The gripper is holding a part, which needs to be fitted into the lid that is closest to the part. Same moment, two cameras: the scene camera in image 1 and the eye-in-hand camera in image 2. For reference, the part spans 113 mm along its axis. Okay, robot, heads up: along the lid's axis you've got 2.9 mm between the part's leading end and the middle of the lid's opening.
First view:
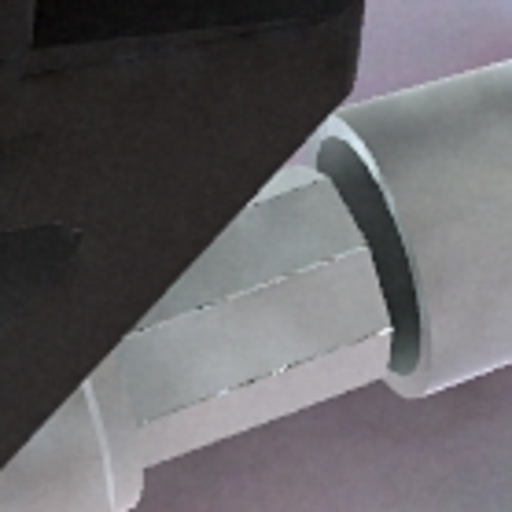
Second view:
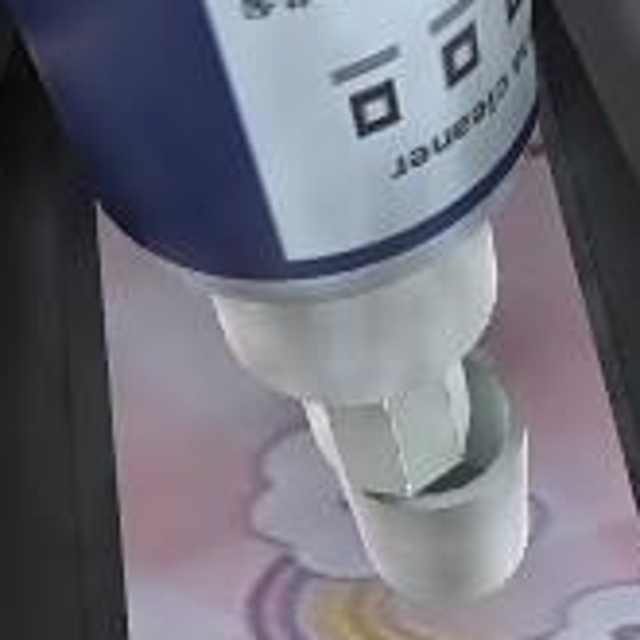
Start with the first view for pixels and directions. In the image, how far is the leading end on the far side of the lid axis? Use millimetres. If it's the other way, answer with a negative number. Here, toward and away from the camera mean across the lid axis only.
-3
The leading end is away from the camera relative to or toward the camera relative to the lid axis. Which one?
toward
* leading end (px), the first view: [342, 269]
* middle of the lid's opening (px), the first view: [368, 256]
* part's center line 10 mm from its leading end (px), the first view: [194, 325]
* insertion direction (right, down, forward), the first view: [0.92, -0.30, 0.27]
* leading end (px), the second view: [394, 428]
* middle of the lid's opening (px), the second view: [425, 419]
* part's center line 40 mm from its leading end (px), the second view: [314, 124]
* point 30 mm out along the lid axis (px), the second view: [386, 218]
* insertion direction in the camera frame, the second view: [0.17, 0.64, 0.75]
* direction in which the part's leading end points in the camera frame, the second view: [0.19, 0.65, 0.73]
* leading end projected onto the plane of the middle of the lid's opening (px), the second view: [398, 444]
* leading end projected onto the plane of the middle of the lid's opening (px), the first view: [385, 255]
